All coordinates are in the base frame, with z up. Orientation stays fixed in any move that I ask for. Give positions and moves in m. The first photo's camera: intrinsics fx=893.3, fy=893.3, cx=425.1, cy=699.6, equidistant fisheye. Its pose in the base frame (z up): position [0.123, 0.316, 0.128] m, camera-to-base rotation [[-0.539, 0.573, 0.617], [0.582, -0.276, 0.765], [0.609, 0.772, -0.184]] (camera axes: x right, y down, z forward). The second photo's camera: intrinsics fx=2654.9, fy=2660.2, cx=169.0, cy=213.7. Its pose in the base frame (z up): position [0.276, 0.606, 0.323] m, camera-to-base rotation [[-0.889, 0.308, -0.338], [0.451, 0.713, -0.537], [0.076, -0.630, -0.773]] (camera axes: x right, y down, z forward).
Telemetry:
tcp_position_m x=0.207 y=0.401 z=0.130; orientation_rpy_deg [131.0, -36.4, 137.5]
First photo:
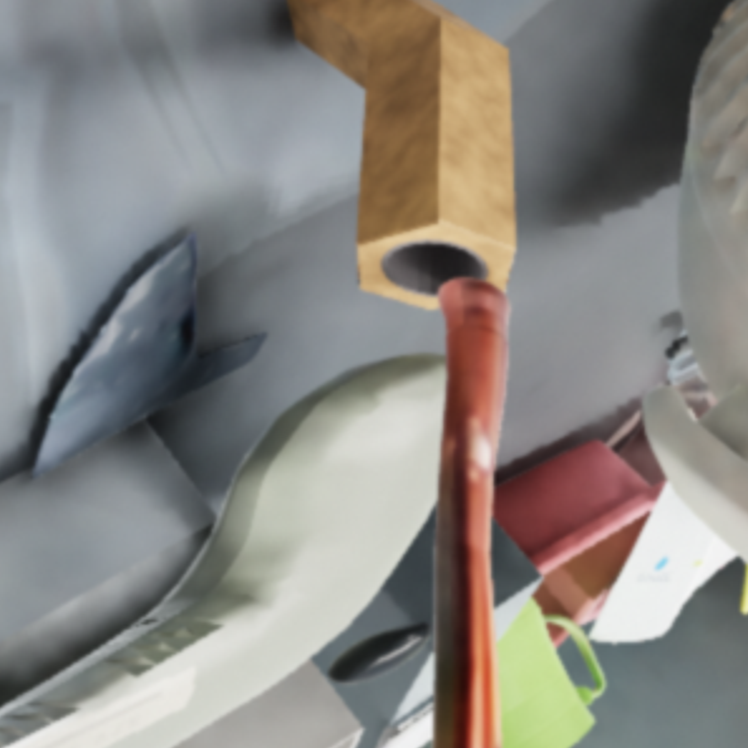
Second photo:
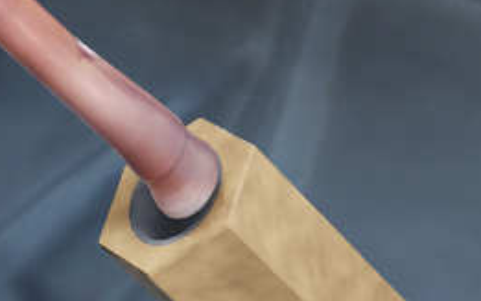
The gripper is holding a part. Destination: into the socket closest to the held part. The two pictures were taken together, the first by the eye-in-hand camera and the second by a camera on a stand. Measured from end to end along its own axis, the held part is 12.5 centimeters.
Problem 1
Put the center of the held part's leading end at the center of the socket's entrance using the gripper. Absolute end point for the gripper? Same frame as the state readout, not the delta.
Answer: x=0.207 y=0.397 z=0.125
